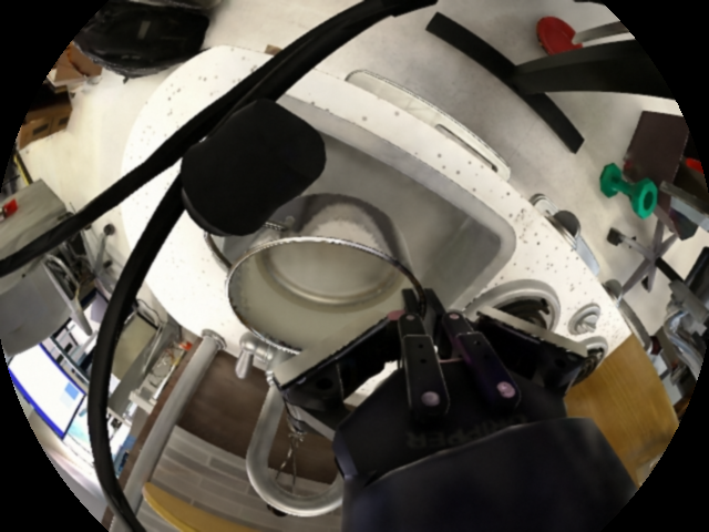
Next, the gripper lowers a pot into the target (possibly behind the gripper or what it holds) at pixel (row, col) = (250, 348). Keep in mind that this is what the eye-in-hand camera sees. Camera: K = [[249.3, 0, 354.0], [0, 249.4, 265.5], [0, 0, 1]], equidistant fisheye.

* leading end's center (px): x=331, y=254
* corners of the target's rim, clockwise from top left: x=260, y=106, x=507, y=243, x=406, y=347, x=220, y=259
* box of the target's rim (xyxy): [220, 106, 507, 347]
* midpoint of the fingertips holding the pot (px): x=416, y=300
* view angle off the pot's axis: 42 degrees
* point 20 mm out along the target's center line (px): x=344, y=263
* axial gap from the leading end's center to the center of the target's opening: 12.4 mm
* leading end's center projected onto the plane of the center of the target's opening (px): x=334, y=246
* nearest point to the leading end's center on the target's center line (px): x=345, y=258
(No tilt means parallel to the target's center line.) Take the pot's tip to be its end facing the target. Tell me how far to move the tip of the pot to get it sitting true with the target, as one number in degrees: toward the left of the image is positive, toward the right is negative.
-9°
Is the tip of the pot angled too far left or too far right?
Too far left
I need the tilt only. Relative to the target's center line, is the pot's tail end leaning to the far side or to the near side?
far side
